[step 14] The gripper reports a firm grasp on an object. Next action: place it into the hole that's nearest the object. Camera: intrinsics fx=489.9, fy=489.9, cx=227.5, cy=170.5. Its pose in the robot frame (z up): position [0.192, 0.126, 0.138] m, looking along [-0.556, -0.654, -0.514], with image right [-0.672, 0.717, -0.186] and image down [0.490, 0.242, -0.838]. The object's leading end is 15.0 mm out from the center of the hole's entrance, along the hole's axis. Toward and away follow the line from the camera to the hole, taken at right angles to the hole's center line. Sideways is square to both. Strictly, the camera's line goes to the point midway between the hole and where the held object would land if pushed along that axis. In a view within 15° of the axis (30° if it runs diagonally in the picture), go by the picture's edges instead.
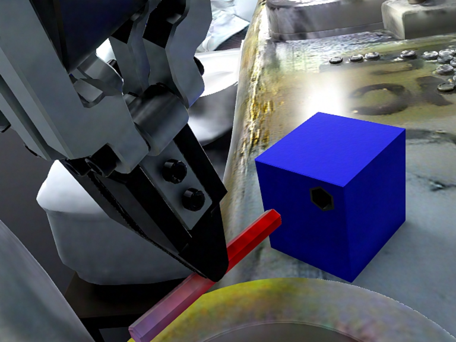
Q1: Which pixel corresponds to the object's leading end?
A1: (275, 216)
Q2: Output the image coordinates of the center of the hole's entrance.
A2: (321, 198)
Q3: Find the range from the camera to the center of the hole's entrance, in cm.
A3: 17.4 cm
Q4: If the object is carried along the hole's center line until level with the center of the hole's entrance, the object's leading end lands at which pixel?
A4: (300, 193)
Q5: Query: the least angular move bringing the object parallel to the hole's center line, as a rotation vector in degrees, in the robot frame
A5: [0, 1, -1]
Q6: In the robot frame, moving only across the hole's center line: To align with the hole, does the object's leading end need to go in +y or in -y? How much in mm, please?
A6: 9 mm +y
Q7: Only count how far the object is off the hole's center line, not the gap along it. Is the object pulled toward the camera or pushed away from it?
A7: pushed
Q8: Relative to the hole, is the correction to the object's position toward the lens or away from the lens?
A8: Toward the lens
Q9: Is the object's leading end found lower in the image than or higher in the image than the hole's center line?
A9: higher
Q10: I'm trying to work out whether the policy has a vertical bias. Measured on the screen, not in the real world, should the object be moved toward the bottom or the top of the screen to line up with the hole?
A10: Bottom
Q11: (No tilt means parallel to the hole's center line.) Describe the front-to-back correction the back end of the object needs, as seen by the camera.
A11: Leaning away from the camera
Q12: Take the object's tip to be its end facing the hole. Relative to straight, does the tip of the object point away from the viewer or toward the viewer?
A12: away
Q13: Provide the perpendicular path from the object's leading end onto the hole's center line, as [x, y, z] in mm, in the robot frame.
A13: [0.0, 9.2, 1.0]
